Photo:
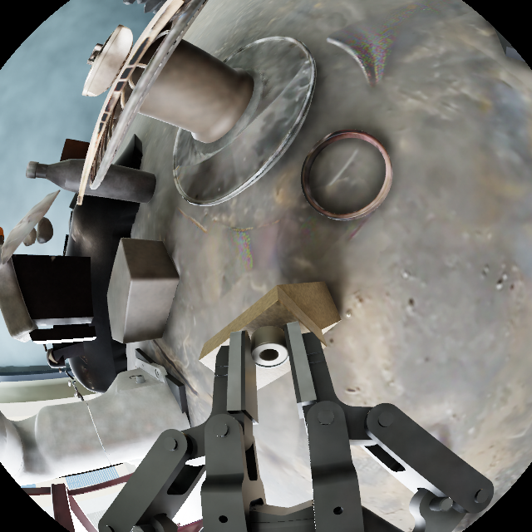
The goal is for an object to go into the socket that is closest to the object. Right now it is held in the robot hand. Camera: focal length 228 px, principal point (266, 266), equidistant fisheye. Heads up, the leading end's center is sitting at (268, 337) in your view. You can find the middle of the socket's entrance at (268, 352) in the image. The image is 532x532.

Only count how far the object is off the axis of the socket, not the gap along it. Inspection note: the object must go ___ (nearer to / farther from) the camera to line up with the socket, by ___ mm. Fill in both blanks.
Farther from, 12.0 mm
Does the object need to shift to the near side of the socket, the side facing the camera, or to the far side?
far
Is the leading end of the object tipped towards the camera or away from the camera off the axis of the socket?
towards
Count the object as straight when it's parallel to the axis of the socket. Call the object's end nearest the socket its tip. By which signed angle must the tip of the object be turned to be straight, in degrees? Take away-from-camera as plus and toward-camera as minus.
+10°
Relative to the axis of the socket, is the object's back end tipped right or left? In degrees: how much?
right, 3 deg
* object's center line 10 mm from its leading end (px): (269, 354)
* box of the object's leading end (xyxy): [250, 325, 286, 349]
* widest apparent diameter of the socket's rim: 42 px
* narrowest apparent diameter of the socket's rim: 31 px
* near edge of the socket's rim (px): (268, 336)
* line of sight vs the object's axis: 47 deg
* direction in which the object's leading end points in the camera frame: [-0.05, -0.49, 0.87]
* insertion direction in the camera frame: [0.00, -0.33, 0.94]
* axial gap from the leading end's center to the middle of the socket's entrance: 2.9 mm
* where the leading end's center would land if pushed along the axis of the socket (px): (268, 334)
